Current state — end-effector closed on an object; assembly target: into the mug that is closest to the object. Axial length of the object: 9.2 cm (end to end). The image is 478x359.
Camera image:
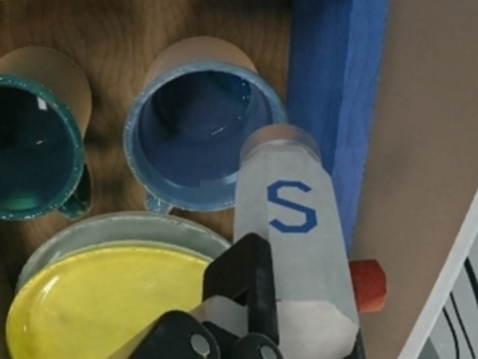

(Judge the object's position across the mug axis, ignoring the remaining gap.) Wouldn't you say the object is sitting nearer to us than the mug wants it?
Yes
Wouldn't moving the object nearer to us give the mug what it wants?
No
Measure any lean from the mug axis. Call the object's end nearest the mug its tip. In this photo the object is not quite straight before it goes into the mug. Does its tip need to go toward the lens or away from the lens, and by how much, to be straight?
Away from the lens, 3°
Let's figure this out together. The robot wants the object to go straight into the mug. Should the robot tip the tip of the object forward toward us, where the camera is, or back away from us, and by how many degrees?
Back away from us, 3 degrees.
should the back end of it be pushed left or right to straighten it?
right
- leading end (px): x=279, y=155
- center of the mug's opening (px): x=207, y=142
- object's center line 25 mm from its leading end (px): x=282, y=192
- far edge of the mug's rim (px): x=224, y=204
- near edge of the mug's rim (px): x=188, y=72
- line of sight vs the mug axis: 26 deg
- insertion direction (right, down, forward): [-0.14, -0.58, 0.81]
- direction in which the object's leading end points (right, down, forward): [-0.01, -0.64, 0.76]
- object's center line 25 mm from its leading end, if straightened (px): x=291, y=188
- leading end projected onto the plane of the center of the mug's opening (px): x=267, y=123
